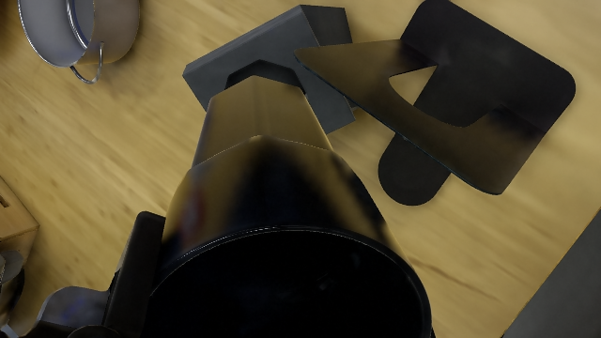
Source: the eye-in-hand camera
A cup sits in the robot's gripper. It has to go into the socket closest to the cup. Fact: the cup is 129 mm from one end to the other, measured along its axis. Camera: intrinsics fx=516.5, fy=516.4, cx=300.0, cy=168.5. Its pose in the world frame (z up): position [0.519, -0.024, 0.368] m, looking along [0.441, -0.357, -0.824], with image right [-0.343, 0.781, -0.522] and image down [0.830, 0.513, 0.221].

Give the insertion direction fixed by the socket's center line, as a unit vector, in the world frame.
[0.00, -0.61, -0.79]

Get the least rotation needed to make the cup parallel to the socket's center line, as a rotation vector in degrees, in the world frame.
[3, 1, 0]

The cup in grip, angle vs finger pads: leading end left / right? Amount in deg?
0°

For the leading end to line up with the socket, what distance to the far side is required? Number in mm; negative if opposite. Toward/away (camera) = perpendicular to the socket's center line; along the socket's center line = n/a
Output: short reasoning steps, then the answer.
Leading end at x=260, y=131, socket at x=264, y=102
Gap along the axis ≈ 104.6 mm
Pushed straight in, it lands at x=261, y=62
Its miss has a component of 39.8 px to the near side
Scale that way ≈ 1.45 px/mm
Offset = 39.8 / 1.45 = 27.4 mm
=> 27.4
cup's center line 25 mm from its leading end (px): x=263, y=156
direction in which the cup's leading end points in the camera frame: [-0.11, -0.49, 0.86]
